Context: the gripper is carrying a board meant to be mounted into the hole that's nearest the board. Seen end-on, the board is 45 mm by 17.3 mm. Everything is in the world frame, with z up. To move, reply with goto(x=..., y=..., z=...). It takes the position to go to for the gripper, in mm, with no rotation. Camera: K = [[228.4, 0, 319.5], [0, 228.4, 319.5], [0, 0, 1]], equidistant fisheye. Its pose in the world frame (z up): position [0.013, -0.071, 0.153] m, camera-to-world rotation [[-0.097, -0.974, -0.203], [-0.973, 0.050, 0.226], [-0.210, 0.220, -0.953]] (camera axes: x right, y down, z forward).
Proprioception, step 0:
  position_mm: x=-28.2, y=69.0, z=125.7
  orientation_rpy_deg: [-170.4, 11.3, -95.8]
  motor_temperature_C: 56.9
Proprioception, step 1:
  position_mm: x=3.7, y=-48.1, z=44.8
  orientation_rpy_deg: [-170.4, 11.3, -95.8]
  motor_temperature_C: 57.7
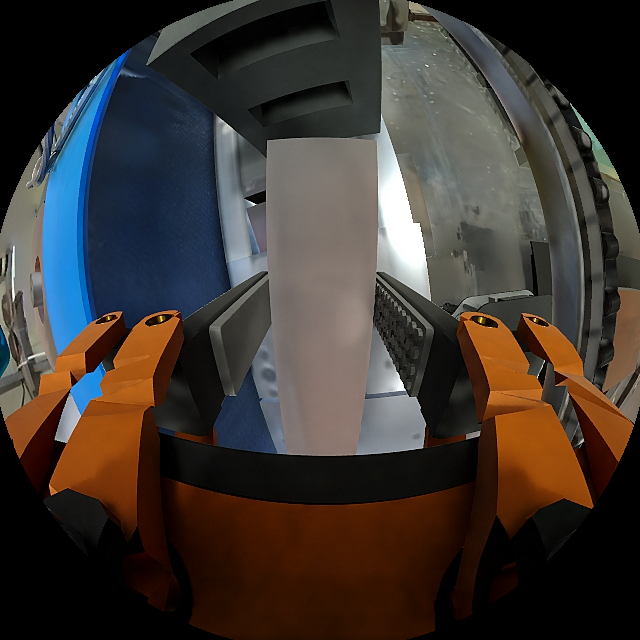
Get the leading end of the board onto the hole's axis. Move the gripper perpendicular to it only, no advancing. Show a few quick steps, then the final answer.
Now at x=3.7, y=-48.1, z=44.8
Move by x=-0.3, y=3.9, z=6.4
x: 3.7 - 0.3 = 3.4
y: -48.1 + 3.9 = -44.2
z: 44.8 + 6.4 = 51.2
So: goto(x=3.4, y=-44.2, z=51.2)

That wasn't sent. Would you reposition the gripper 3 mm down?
goto(x=3.7, y=-48.1, z=41.8)

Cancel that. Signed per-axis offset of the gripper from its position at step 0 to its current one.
x=31.9, y=-117.1, z=-80.9
